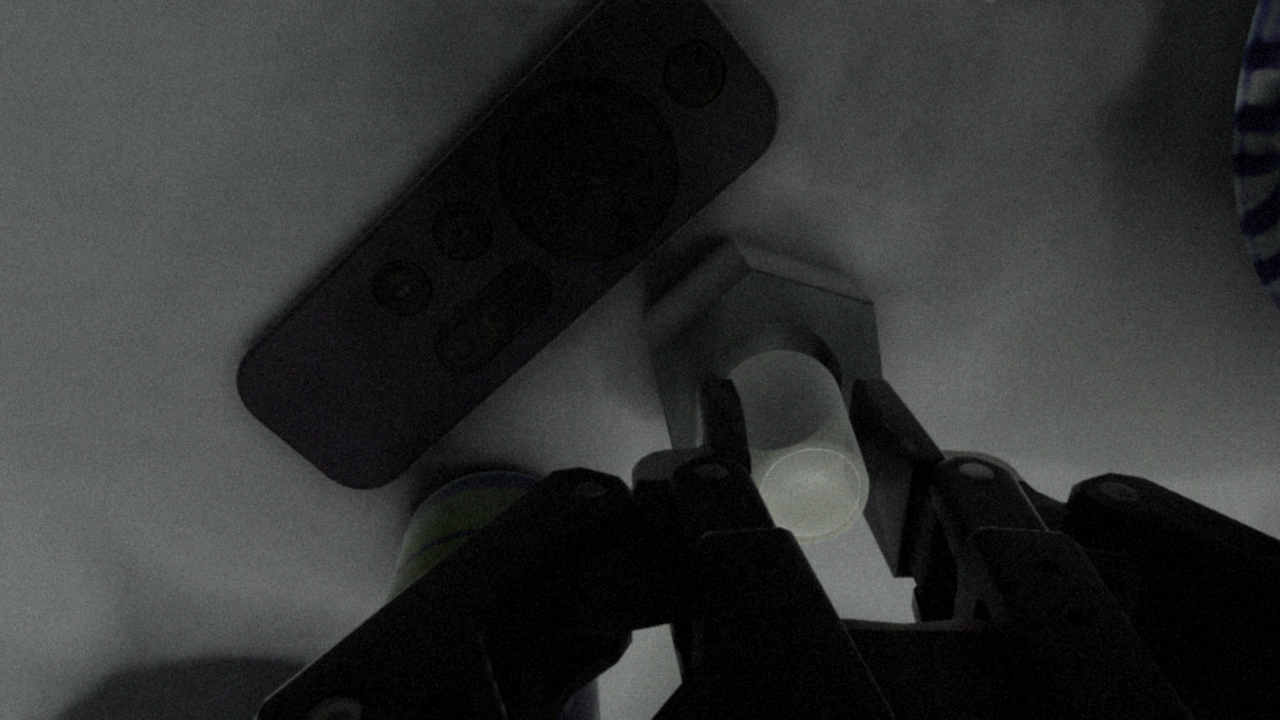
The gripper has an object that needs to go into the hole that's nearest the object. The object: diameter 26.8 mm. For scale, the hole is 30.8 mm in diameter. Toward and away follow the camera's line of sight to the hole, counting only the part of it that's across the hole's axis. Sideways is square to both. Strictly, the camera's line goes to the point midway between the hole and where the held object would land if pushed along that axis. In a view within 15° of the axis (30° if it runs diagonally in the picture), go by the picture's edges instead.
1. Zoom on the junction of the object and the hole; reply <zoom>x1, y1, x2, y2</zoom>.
<zoom>640, 260, 950, 570</zoom>
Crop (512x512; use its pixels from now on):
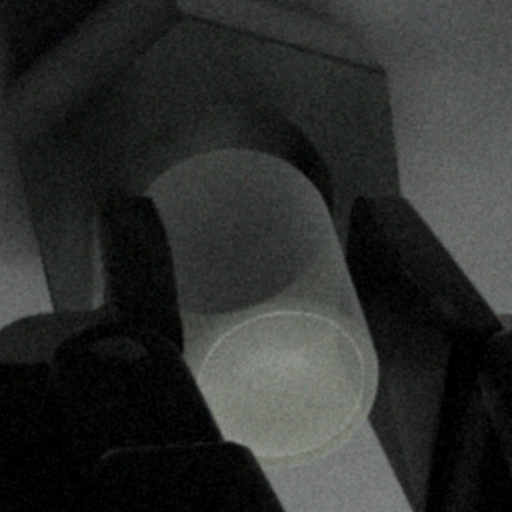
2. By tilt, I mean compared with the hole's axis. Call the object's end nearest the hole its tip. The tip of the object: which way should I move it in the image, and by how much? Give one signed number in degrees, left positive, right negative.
3°
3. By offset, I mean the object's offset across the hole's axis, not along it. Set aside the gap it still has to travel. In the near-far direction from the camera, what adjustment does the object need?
Move it nearer the camera.
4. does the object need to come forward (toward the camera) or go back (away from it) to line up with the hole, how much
forward, 2.0 mm
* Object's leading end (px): [228, 242]
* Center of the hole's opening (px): [219, 213]
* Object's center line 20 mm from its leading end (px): [254, 318]
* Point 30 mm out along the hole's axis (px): [275, 323]
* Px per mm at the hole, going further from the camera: 6.7
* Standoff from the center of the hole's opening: 4.7 mm
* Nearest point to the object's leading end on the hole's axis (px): [227, 228]
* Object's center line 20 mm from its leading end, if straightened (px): [265, 316]
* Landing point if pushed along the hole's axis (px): [220, 227]
